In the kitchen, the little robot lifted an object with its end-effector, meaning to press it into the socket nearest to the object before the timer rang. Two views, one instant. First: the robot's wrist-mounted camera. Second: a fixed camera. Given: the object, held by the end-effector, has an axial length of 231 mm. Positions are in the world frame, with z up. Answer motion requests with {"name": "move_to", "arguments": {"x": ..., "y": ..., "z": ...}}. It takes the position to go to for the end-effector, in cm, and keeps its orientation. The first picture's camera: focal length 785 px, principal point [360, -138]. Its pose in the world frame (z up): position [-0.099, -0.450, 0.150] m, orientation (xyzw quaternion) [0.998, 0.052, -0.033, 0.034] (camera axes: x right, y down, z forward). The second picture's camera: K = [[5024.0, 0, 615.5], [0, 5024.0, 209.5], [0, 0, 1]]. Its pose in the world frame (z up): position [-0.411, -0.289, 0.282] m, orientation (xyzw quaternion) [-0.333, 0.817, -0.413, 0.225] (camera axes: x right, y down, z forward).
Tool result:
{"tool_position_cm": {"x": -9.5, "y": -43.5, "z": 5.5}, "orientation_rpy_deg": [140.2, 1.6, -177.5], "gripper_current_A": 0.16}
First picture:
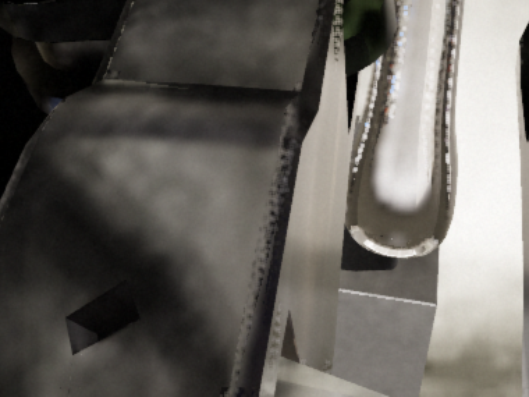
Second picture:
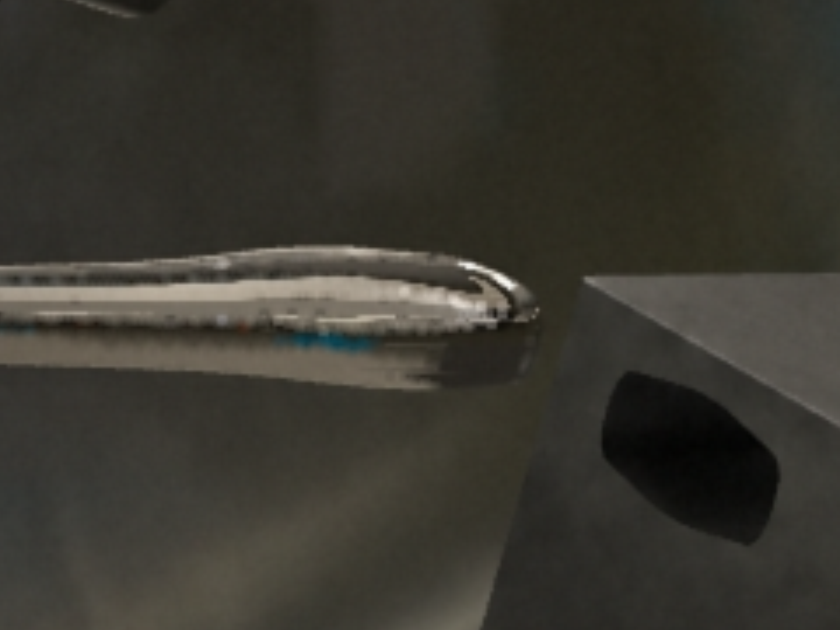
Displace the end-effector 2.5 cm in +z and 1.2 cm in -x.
{"name": "move_to", "arguments": {"x": -10.7, "y": -43.5, "z": 8.0}}
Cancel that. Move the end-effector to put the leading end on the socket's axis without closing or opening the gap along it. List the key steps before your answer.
Now at {"x": -9.5, "y": -43.5, "z": 5.5}
Move by {"x": -1.0, "y": 0.5, "z": -1.0}
x: -9.5 - 1.0 = -10.5
y: -43.5 + 0.5 = -43.0
z: 5.5 - 1.0 = 4.5
Answer: {"name": "move_to", "arguments": {"x": -10.5, "y": -43.0, "z": 4.5}}
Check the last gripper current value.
0.16 A
